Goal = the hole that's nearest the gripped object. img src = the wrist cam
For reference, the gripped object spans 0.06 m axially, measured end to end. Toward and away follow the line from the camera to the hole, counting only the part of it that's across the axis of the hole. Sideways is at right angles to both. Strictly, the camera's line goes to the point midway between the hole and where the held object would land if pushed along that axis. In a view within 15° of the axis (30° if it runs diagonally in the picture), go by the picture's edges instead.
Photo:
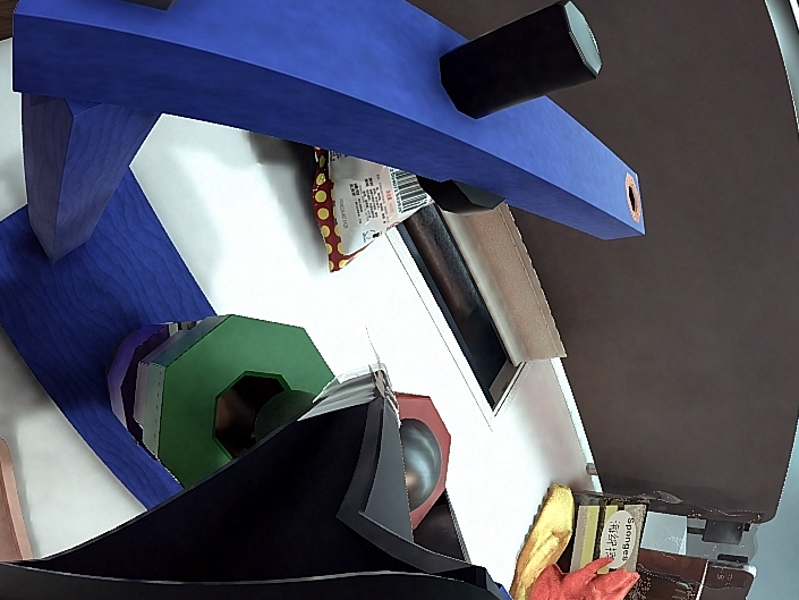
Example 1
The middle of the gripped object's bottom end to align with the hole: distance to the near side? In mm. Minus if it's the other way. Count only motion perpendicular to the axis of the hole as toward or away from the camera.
8.3
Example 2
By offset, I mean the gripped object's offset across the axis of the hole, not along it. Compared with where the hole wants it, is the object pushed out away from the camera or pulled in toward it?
Pushed out
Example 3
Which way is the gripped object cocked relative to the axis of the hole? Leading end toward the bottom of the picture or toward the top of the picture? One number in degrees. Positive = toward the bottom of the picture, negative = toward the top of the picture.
-1
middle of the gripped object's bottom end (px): [284, 427]
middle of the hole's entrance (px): [258, 419]
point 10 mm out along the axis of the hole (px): [273, 425]
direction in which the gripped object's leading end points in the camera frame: [-0.66, 0.06, 0.75]
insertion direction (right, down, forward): [-0.67, 0.07, 0.74]
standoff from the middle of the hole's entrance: 2.2 mm
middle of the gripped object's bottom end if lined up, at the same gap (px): [261, 421]
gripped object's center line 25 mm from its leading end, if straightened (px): [331, 443]
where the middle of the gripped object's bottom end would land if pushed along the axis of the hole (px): [280, 426]
